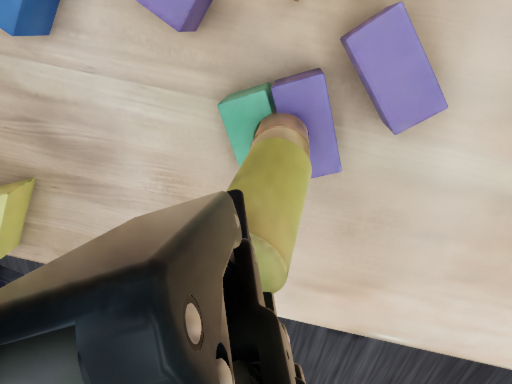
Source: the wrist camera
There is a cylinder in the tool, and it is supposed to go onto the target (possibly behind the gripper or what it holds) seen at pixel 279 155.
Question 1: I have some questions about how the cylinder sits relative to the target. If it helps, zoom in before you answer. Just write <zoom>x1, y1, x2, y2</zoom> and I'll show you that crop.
<zoom>180, 50, 400, 270</zoom>
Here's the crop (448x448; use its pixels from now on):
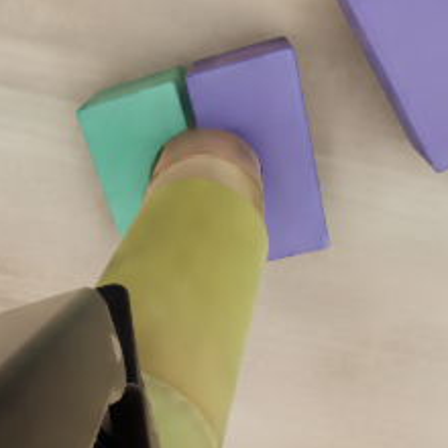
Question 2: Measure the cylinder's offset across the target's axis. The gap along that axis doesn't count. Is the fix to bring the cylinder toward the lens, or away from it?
Away from the lens, 2.1 mm.
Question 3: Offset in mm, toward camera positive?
2.1 mm
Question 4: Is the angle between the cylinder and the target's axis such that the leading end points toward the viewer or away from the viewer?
toward
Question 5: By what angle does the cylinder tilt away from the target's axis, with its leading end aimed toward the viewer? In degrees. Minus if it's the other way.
11
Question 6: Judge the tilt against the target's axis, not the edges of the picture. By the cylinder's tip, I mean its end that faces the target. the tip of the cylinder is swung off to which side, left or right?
right
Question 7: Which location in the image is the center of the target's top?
(201, 214)
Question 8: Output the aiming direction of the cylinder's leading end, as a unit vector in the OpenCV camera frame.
[0.27, -0.58, 0.77]
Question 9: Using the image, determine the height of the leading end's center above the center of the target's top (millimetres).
24.7 mm
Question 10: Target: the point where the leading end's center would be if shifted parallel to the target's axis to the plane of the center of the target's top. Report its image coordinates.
(205, 209)
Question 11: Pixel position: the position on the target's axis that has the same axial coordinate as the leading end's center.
(197, 245)
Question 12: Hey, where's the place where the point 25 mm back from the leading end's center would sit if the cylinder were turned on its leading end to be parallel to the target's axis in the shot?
(195, 276)
